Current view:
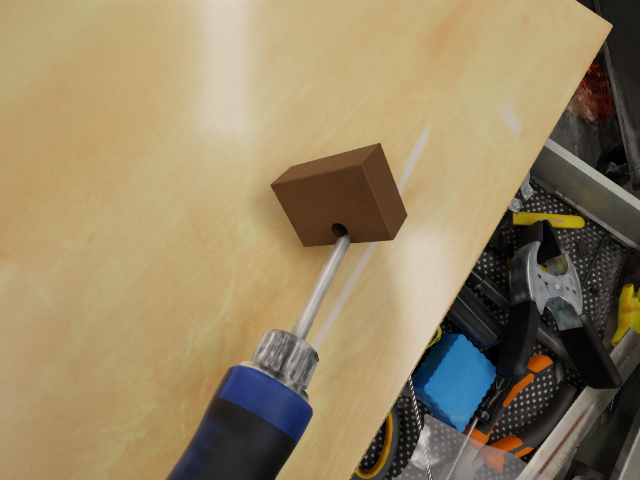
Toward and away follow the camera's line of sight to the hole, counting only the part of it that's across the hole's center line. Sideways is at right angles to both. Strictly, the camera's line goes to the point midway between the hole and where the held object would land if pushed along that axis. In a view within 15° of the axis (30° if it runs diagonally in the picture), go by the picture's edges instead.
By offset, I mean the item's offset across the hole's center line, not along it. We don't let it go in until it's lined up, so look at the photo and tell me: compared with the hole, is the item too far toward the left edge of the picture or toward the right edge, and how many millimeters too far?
Toward the right edge, 5 mm

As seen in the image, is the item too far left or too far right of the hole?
Too far right

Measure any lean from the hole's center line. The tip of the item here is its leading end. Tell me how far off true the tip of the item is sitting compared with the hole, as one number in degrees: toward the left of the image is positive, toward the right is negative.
7°

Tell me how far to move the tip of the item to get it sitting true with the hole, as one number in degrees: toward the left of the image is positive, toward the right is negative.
-7°

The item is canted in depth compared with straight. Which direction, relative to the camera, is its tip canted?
Toward the camera

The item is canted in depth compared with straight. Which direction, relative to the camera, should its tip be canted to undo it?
Away from the camera
